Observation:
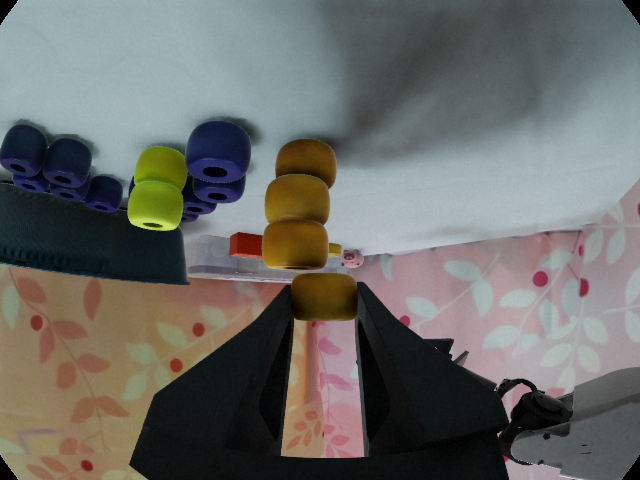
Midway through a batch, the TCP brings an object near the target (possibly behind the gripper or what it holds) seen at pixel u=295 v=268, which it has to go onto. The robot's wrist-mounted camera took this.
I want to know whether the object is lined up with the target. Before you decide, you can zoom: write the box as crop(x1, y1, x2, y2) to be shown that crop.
crop(230, 190, 450, 410)
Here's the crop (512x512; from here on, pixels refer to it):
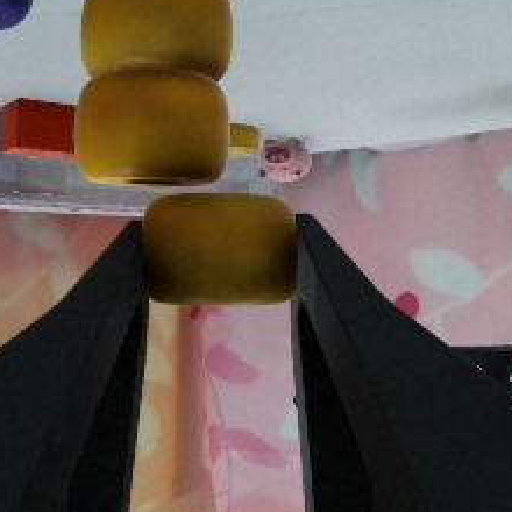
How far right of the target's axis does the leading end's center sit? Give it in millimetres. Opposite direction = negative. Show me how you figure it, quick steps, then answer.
Leading end at (220, 200), target at (151, 182)
Gap along the axis ≈ 3.2 mm
Pushed straight on, it lands at (220, 182)
Its miss has a component of 68.6 px right
Scale that way ≈ 5.52 px/mm
Offset = 68.6 / 5.52 = 12.4 mm
Answer: 12.4
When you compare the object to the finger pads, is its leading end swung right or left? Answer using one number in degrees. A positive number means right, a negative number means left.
0
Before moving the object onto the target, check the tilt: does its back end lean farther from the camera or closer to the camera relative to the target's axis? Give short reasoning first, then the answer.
If it were straight, the object would be seen about 87° from end-on
It's seen about 83° from end-on
Its back end leans 87 - 83 = 4° closer to the camera, so its leading end points farther from the camera
Answer: closer
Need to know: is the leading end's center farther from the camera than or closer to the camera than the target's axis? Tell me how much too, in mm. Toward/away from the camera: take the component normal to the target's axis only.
Can't tell exactly from this view: probably between 4.0 mm closer and 14.0 mm farther. I'd look again from closer, or from another side.
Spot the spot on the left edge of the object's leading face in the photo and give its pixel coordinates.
(148, 198)
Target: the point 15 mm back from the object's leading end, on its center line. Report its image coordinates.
(219, 283)
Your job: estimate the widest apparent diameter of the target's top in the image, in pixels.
138 px
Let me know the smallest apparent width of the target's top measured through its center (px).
12 px
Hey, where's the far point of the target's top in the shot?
(155, 187)
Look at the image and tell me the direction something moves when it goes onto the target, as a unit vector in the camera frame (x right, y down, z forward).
[0.00, -0.98, 0.19]
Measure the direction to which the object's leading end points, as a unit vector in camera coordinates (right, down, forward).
[0.01, -0.97, 0.25]
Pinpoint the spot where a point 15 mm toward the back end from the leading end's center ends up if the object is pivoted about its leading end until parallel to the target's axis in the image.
(220, 283)
